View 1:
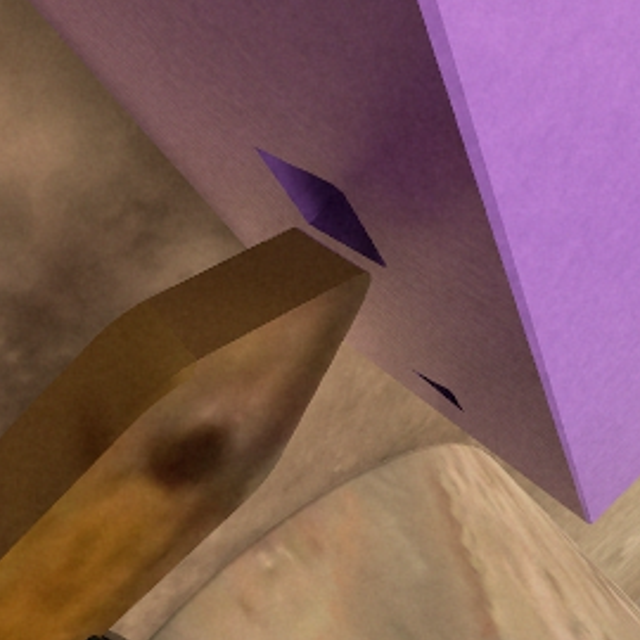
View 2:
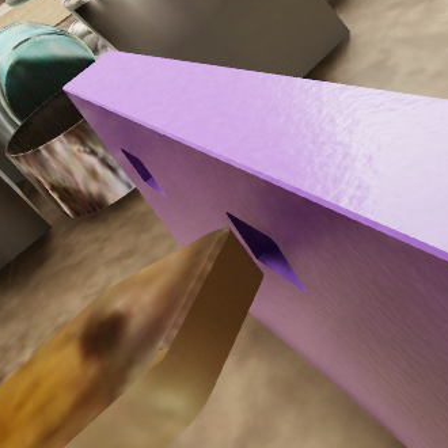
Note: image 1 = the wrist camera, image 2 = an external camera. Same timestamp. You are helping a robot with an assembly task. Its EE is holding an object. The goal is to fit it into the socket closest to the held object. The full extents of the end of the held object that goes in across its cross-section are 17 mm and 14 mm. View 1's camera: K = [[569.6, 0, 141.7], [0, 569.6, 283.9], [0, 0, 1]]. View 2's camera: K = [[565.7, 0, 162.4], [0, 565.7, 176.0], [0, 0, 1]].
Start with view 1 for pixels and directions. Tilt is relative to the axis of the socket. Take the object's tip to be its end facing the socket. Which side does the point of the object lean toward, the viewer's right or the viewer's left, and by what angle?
The viewer's right, 2°

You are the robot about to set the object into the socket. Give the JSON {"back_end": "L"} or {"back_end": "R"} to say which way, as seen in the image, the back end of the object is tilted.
{"back_end": "L"}

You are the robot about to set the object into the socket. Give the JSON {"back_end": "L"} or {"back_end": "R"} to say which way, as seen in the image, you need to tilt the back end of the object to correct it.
{"back_end": "R"}

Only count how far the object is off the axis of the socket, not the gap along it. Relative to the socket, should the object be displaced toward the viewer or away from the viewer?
Away from the viewer

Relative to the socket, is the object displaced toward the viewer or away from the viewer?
Toward the viewer

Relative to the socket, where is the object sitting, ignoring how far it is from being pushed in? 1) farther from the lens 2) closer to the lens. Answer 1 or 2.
2

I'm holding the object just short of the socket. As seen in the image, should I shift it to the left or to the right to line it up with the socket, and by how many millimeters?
To the left, 4.9 mm

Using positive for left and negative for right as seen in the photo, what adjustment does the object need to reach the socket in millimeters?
+4.9 mm

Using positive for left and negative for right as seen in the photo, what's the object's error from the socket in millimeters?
-4.9 mm

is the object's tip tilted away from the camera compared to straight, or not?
no

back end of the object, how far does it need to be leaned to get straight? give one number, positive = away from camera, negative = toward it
-2°

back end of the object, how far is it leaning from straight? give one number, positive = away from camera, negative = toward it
+2°
